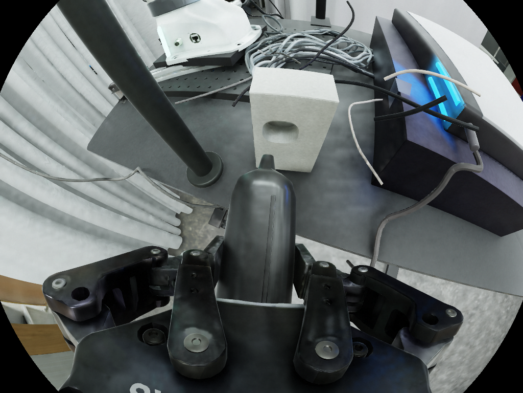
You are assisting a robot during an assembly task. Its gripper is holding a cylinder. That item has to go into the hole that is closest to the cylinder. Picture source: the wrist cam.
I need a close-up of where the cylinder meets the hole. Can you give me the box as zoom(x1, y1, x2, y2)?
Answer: zoom(180, 30, 420, 270)
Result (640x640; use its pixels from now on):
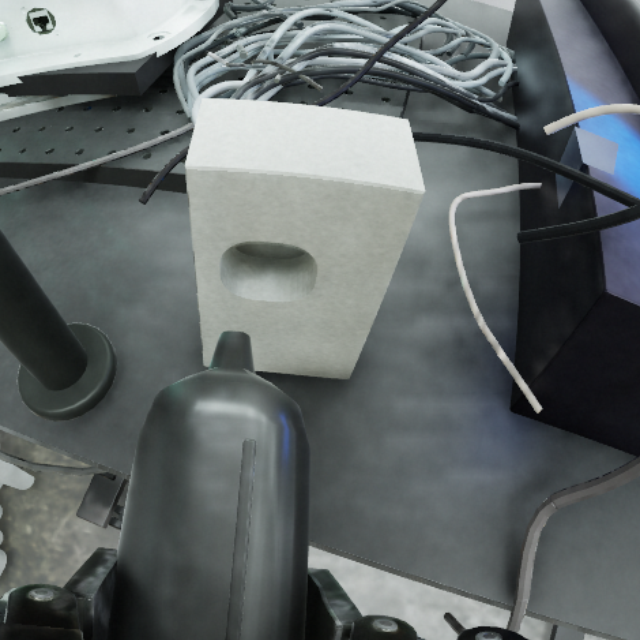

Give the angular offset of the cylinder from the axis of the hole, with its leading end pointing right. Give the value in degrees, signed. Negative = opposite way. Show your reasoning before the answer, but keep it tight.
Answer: Leading end at x=234, y=339
50 mm back along its center line: x=219, y=499
If it were straight, that would be at x=216, y=501
The difference has a component of 2.9 px right
At about 3.82 px/mm, that's 2.9 / 3.82 = 0.8 mm
Its back end leans asin(0.8 / 50) = 1° that way, so its leading end points left
=> -1

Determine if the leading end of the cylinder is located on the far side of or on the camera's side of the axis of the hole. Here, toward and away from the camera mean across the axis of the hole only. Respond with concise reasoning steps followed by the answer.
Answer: Leading end at x=234, y=339, hole at x=268, y=273
Gap along the axis ≈ 29.0 mm
Pushed straight in, it lands at x=243, y=266
Its miss has a component of 4.7 px towards the camera
Scale that way ≈ 1.91 px/mm
Offset = 4.7 / 1.91 = 2.5 mm
=> camera's side

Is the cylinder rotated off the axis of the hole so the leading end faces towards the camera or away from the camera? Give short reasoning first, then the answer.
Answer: Leading end at x=234, y=339
50 mm back along its center line: x=219, y=499
If it were straight, that would be at x=216, y=501
The difference has a component of 2.3 px towards the camera
At about 0.94 px/mm, that's 2.3 / 0.94 = 2.4 mm
Its back end leans asin(2.4 / 50) = 3° that way, so its leading end points away from the camera
=> away
